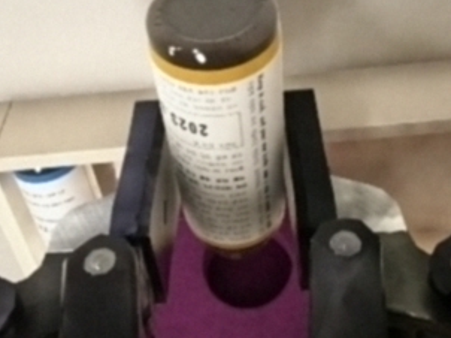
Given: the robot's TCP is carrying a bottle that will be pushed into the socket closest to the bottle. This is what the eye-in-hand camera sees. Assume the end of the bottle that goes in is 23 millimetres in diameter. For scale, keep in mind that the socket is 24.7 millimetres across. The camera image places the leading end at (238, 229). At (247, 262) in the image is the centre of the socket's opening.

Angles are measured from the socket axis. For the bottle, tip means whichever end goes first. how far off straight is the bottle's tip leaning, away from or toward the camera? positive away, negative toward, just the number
-8°
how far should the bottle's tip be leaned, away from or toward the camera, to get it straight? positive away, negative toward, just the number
+8°
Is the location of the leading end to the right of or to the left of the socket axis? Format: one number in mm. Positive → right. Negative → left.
0
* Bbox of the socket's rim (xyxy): [202, 219, 292, 308]
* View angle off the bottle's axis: 32°
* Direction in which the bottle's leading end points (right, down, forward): [0.05, 0.71, 0.70]
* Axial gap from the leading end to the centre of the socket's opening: 23 mm
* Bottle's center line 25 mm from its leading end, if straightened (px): (225, 183)
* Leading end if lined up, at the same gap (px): (238, 228)
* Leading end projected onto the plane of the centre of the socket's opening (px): (246, 262)
